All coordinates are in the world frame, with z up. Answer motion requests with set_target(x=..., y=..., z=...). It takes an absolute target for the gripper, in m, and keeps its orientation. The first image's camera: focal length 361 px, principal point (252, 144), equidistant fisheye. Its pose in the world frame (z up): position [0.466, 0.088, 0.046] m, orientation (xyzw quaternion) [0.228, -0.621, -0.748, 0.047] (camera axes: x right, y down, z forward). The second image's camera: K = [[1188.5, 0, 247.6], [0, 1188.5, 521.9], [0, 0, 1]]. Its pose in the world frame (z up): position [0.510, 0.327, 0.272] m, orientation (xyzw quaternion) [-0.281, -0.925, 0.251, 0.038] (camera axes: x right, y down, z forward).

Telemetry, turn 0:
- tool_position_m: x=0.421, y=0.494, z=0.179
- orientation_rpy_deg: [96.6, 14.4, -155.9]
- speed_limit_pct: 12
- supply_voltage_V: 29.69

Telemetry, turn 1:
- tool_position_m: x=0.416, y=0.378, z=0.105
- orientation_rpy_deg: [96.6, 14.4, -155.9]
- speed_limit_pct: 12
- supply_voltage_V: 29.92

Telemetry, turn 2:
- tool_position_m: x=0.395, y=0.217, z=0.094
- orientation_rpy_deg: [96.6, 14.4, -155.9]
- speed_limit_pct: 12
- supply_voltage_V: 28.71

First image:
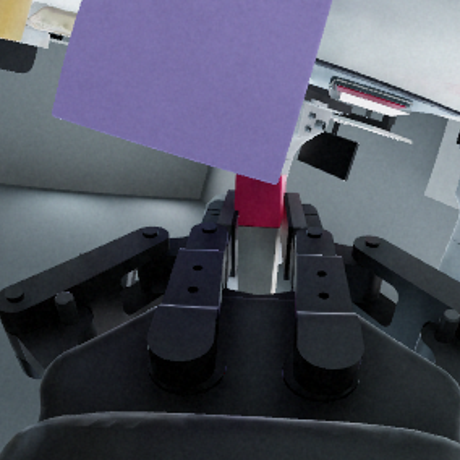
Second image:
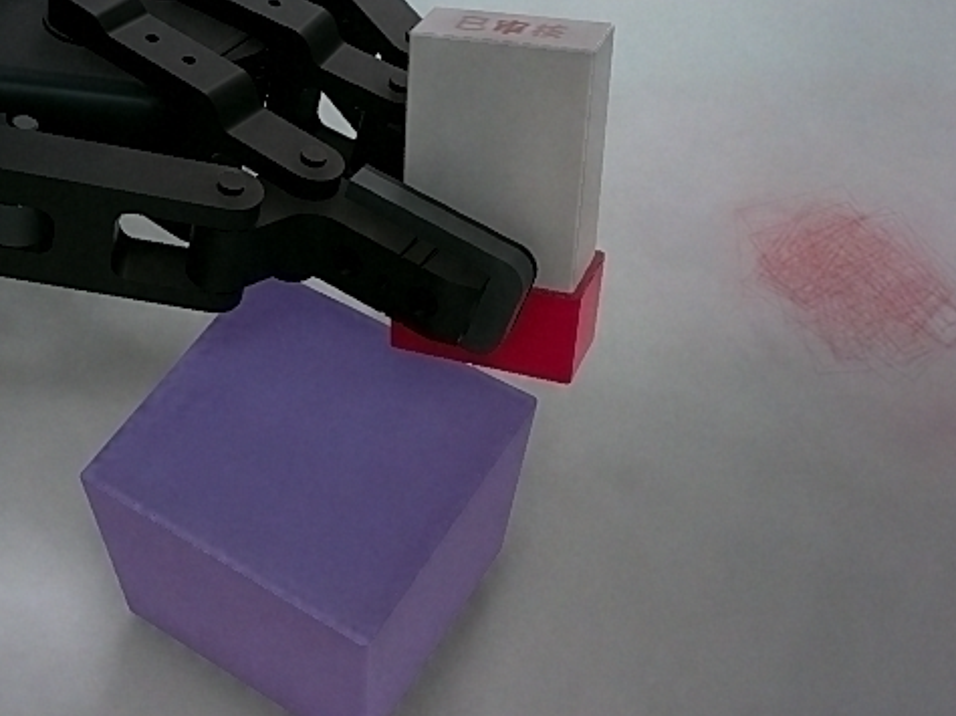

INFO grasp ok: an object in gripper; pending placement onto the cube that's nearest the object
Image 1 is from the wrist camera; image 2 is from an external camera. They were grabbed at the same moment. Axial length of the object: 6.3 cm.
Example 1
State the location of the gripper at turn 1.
x=0.416, y=0.378, z=0.105
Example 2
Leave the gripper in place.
set_target(x=0.395, y=0.217, z=0.094)
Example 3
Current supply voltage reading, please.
28.71 V
